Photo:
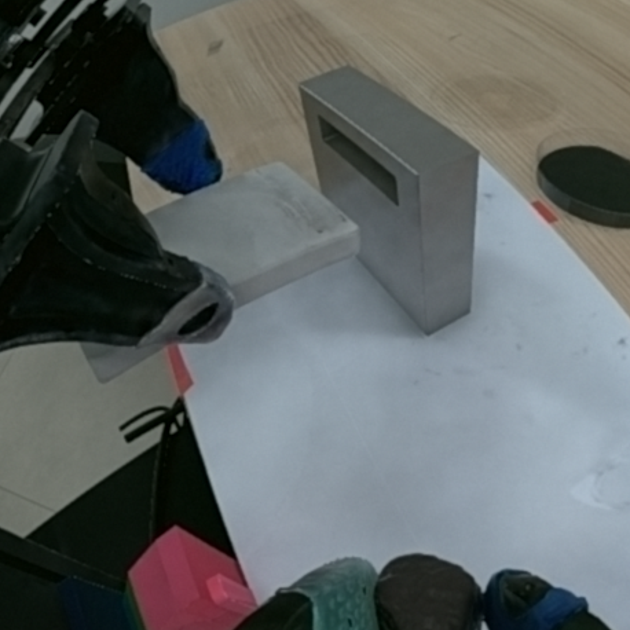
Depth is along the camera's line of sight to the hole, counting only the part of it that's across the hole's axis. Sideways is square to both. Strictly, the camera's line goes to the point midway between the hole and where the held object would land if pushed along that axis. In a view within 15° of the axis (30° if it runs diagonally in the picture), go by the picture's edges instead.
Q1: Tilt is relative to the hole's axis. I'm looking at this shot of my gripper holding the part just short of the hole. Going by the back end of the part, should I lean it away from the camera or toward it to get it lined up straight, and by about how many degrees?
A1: Away from the camera, 11°
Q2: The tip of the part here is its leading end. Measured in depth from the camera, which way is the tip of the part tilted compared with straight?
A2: Away from the camera
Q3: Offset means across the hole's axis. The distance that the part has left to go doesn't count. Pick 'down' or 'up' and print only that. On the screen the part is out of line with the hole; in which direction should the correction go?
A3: up
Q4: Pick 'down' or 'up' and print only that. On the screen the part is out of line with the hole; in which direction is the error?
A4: down
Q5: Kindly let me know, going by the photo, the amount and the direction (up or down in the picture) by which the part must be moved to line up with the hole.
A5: Up, 11 mm
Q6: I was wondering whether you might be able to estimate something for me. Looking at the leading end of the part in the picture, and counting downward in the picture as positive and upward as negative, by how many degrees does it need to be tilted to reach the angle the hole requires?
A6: -7°
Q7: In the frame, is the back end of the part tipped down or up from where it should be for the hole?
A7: up
